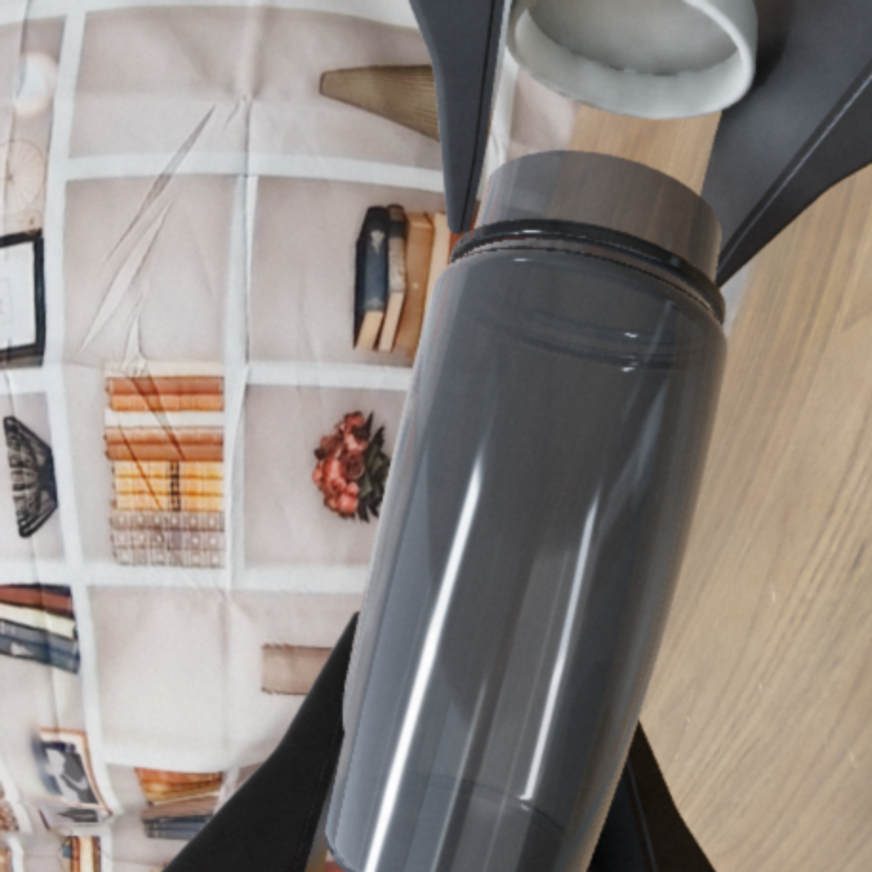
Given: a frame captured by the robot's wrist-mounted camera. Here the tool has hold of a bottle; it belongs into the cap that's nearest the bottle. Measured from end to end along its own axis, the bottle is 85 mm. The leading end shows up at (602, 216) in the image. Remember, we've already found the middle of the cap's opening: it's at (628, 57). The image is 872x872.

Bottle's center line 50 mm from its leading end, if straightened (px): (526, 594)
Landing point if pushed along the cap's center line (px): (629, 51)

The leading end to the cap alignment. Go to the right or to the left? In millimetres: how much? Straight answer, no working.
0.0 mm

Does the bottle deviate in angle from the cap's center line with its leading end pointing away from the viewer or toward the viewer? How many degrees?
Away, 5 degrees

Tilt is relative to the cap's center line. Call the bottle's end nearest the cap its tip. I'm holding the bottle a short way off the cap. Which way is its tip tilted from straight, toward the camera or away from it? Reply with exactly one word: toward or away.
away

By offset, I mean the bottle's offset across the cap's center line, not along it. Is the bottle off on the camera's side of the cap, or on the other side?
the camera's side

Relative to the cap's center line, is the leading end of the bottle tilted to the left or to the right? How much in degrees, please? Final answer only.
Right, 1 degree

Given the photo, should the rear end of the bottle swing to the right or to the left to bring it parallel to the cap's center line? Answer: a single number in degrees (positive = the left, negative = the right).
-1
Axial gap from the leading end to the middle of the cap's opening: 28.5 mm
